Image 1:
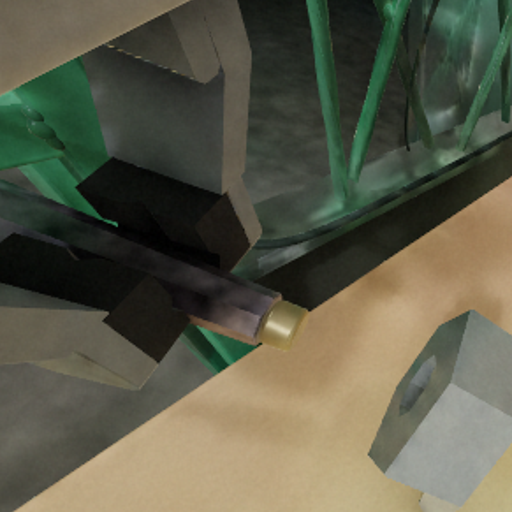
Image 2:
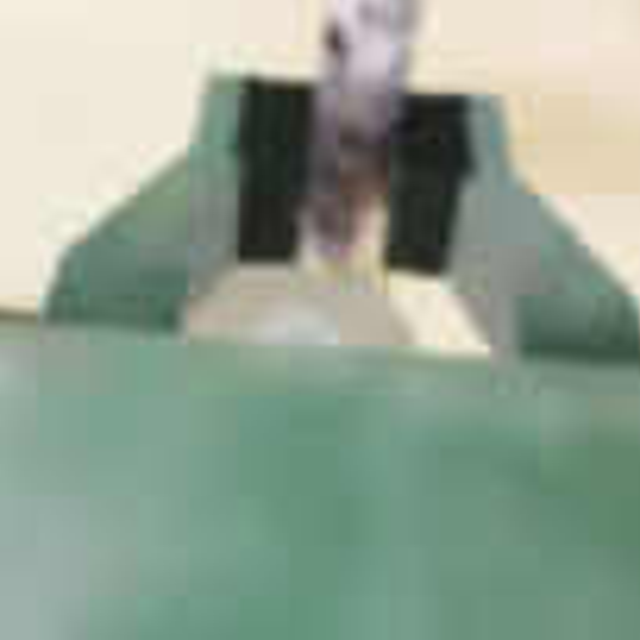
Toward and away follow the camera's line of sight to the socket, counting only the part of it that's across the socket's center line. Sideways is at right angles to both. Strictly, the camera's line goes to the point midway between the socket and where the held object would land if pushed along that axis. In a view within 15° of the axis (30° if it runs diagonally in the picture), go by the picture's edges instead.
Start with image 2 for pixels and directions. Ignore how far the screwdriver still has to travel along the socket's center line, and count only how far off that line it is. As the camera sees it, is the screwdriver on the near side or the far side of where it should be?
the far side
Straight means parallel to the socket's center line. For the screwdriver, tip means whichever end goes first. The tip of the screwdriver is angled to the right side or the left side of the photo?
It is angled to the right side.
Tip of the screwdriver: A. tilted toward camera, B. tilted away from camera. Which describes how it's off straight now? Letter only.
A
